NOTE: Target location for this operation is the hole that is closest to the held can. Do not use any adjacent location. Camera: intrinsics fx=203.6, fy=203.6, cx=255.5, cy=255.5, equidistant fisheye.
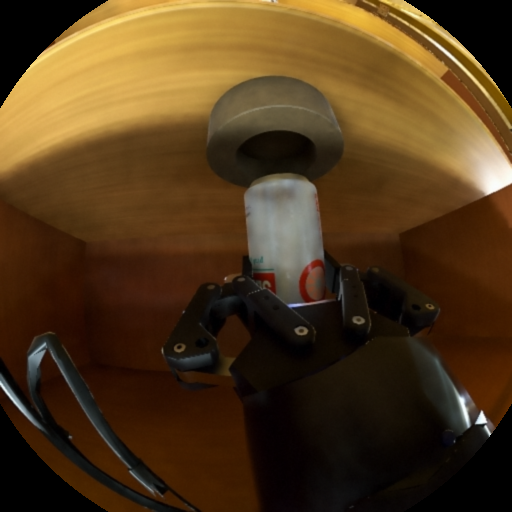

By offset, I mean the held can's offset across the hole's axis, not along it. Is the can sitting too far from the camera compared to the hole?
Yes
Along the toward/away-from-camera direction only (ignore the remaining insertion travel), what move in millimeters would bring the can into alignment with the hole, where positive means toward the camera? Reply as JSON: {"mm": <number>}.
{"mm": 21.2}
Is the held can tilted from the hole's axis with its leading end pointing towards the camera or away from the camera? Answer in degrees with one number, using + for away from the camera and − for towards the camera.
-10
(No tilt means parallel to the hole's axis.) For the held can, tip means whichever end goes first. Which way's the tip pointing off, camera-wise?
Toward the camera.
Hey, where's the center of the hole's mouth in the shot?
(276, 158)
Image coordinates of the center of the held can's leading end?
(279, 183)
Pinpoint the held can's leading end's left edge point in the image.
(250, 186)
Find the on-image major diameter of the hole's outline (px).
83
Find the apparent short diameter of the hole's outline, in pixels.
48
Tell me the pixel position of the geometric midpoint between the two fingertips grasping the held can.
(283, 261)
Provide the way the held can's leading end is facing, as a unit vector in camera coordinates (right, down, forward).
[-0.09, -1.00, -0.01]
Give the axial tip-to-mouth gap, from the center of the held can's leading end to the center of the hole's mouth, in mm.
9.9
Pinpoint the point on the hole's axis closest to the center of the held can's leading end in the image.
(277, 169)
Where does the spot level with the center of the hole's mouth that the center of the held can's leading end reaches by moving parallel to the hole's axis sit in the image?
(277, 173)
